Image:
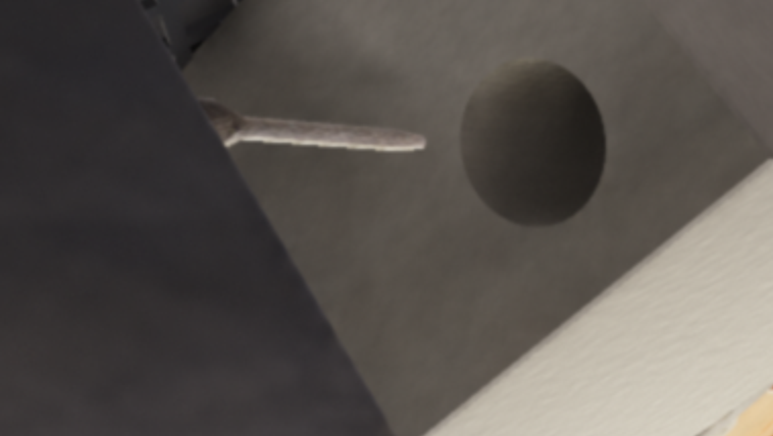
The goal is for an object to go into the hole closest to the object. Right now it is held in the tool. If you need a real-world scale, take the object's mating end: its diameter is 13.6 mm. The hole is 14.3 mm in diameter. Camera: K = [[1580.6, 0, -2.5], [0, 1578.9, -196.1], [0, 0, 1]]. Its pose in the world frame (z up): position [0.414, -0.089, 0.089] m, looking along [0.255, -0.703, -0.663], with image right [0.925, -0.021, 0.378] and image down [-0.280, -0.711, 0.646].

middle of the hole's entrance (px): (530, 141)
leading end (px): (423, 142)
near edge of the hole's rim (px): (606, 146)
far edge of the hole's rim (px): (459, 137)
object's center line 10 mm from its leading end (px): (326, 134)
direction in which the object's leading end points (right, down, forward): [0.84, 0.17, 0.51]
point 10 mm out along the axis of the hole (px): (460, 136)
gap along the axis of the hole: 21.4 mm
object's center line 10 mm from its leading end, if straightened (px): (338, 137)
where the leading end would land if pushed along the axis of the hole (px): (579, 151)

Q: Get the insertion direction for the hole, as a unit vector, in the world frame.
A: [0.83, -0.56, 0.00]

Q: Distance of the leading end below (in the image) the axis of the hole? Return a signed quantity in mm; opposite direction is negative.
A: +0.6

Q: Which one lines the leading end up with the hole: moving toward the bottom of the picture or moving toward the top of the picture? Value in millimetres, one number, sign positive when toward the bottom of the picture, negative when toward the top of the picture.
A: -0.6

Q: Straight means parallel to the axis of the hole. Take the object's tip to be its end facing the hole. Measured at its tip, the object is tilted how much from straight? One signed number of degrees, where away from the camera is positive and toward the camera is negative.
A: -7°

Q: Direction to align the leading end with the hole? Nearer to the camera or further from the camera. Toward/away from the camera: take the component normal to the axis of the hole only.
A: further

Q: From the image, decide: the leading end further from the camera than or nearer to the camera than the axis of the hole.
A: nearer

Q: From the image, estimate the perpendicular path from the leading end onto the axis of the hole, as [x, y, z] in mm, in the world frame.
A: [-1.7, -2.5, -3.6]

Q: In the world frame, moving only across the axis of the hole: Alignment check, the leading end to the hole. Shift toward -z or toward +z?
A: -z

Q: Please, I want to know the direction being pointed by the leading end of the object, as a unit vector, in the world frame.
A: [0.86, -0.49, 0.09]
